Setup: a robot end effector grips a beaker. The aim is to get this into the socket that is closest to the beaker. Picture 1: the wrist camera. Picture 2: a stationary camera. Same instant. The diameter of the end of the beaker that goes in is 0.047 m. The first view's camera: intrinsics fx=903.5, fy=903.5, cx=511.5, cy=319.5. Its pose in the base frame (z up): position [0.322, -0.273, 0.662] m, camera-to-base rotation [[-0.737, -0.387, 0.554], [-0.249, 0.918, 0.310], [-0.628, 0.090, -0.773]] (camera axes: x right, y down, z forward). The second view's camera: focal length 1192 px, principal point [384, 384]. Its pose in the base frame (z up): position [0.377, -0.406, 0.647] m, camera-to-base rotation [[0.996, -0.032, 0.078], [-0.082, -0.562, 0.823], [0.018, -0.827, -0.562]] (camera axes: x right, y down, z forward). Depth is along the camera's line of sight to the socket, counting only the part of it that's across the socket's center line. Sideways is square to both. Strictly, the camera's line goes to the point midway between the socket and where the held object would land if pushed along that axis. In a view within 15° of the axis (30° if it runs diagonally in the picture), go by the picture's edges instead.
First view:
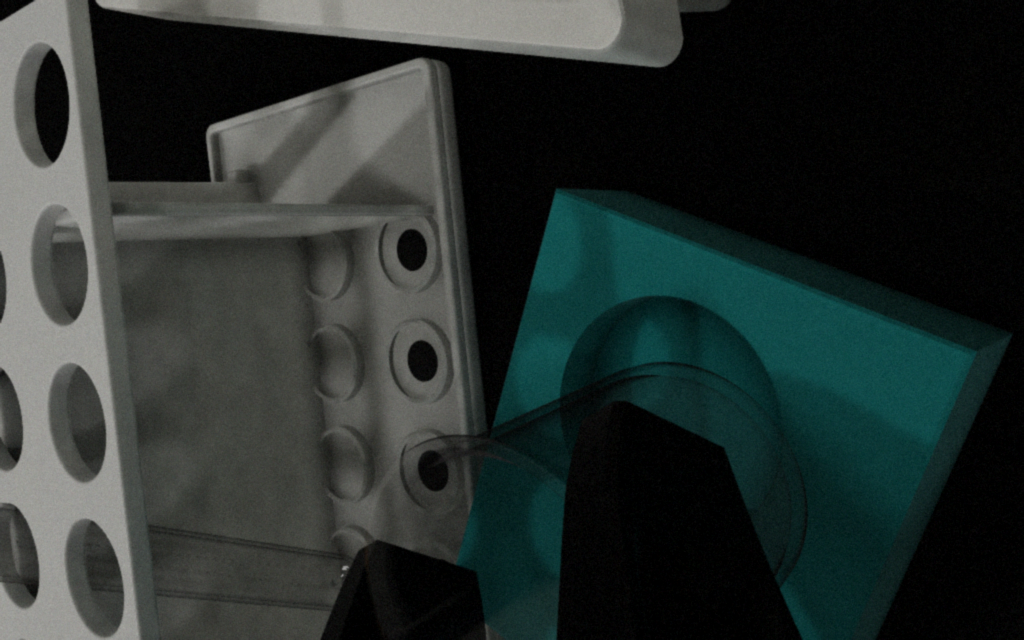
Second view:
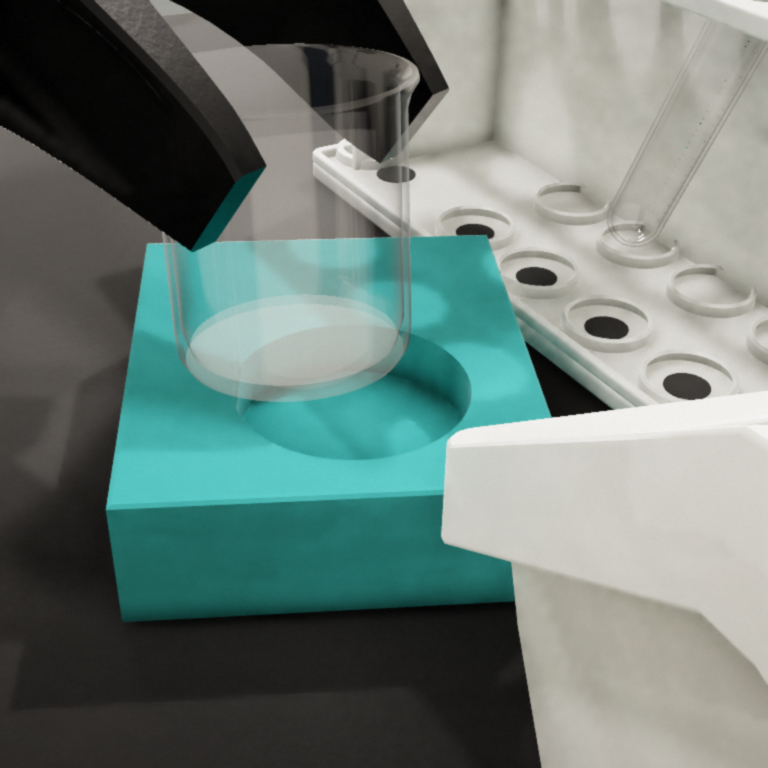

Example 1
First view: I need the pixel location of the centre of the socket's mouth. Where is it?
[661, 421]
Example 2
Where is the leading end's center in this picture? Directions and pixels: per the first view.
[687, 483]
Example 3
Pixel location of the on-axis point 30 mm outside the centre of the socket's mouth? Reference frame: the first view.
[570, 453]
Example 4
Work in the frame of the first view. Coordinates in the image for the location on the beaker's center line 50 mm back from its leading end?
[515, 602]
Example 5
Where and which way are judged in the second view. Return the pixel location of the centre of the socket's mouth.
[351, 386]
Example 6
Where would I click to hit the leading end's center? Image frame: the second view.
[295, 349]
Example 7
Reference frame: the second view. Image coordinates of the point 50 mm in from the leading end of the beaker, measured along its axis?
[278, 103]
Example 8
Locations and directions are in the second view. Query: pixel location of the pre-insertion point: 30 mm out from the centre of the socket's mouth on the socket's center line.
[352, 253]
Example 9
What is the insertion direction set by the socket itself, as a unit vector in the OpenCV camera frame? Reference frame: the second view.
[-0.02, 0.83, 0.56]
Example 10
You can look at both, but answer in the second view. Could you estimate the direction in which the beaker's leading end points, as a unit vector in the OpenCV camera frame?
[0.02, 0.88, 0.47]
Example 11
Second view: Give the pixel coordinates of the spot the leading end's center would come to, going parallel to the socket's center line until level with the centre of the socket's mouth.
[295, 371]
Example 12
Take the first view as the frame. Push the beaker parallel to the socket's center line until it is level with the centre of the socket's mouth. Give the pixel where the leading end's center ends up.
[701, 476]
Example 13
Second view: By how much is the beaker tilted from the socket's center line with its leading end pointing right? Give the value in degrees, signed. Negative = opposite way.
2
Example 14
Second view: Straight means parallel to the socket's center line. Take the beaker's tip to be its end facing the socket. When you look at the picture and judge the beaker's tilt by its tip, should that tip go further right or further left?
The tip should go further left.
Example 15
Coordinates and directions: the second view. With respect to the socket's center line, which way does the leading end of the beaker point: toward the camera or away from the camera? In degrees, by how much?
toward, 6 deg
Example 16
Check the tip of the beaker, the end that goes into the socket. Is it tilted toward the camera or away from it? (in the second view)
Toward the camera
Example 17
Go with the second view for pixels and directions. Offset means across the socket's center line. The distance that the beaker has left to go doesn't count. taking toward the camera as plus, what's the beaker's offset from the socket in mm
-5.6 mm
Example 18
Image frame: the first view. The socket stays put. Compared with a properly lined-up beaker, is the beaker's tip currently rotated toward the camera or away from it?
The tip is rotated 3° toward the camera.
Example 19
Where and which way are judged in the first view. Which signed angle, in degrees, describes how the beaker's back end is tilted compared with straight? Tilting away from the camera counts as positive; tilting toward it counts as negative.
+3°
